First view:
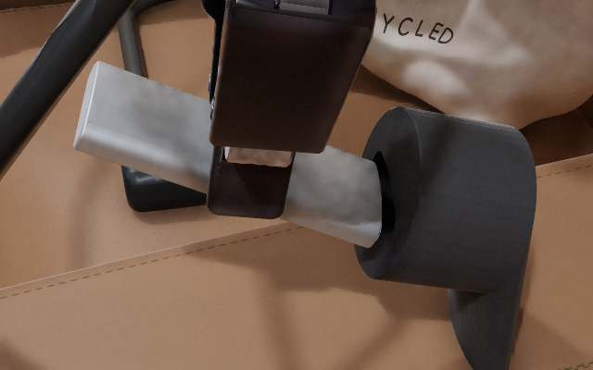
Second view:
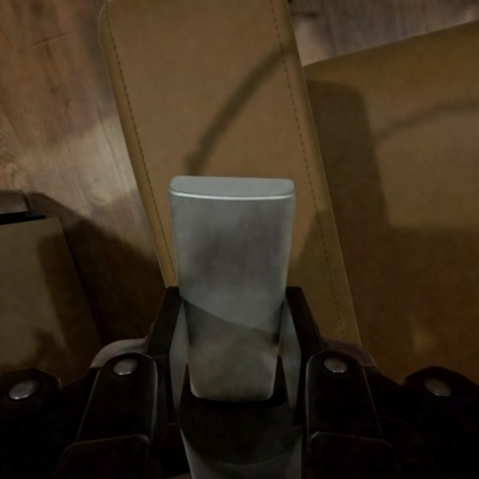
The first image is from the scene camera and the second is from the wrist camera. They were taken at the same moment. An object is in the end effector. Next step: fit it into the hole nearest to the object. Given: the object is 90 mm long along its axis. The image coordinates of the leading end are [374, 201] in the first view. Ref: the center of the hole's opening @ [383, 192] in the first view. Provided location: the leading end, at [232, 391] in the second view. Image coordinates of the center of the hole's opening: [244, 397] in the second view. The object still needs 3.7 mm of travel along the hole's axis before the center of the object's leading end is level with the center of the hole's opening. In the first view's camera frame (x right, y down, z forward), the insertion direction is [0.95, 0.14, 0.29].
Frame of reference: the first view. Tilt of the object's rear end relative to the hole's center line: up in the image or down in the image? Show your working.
Leading end at [374, 201]
50 mm back along its center line: [221, 147]
If it were straight, that would be at [212, 178]
The difference has a component of 31.0 px up in the image
At about 3.49 px/mm, that's 31.0 / 3.49 = 8.9 mm
Its rear end leans asin(8.9 / 50) = 10° that way, so its leading end points down in the image
=> Up

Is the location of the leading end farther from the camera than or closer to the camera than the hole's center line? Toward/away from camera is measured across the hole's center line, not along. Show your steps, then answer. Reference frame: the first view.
The first view: leading end at [374, 201], hole at [383, 192]
The second view: leading end at [232, 391], hole at [244, 397]
Let g be the gap along the axis, d the offset away from the first view's camera, and s the offset downward in the first view
s ≈ 3.3 mm
In the first view it looks 2.3 mm out along the axis: 0.93 g + 0.37 d = 2.3
In the second view it looks -4.5 mm across the axis (right is positive): 0.8 d - 0.6 s = -4.5
Solving: g = 3.7 mm, d = -3.2 mm
=> Closer

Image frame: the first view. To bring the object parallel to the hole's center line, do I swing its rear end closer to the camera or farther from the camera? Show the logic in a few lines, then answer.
If it were straight, the object would be seen about 69° from end-on
It's seen about 67° from end-on
Its rear end leans 69 - 67 = 2° closer to the camera, so its leading end points farther from the camera
=> Farther

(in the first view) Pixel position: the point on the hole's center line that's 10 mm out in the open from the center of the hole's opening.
[352, 187]

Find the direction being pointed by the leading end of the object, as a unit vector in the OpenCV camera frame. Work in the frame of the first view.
[0.90, 0.31, 0.31]

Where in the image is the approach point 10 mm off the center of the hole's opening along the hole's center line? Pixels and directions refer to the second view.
[242, 380]

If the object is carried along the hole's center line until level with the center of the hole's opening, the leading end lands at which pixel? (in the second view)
[233, 397]

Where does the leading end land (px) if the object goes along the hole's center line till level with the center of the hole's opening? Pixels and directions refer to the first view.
[385, 203]

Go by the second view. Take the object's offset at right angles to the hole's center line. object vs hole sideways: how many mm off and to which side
4.5 mm, left
